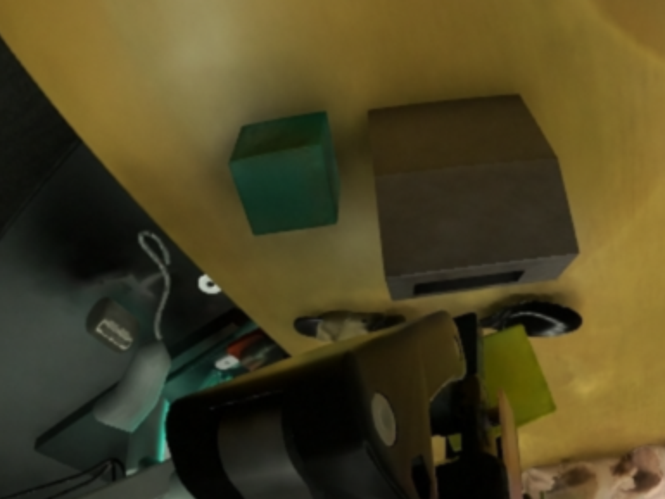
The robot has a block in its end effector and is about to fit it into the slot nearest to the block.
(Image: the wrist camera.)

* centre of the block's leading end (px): [471, 342]
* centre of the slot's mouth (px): [468, 282]
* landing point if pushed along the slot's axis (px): [461, 281]

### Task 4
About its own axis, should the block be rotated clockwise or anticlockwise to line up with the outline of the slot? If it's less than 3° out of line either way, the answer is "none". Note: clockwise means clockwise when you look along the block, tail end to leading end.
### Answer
clockwise

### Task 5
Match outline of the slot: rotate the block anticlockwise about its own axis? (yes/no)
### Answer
no

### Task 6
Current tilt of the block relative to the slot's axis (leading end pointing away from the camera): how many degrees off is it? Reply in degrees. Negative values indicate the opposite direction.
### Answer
0

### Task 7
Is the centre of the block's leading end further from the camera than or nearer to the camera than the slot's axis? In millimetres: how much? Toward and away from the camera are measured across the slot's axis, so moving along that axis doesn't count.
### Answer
Unclear from this view: somewhere between 10.0 mm nearer and 0.0 mm. A closer look or another angle would help.

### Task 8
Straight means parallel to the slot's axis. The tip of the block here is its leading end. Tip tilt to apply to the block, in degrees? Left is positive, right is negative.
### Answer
-12°

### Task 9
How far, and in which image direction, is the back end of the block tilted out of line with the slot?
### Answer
12° to the right

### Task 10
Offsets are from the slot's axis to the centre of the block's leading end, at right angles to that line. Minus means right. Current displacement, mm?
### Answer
2.0 mm

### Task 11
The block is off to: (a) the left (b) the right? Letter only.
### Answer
a

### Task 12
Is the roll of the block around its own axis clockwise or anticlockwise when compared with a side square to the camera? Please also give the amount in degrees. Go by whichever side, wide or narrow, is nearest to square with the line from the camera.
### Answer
3° anticlockwise
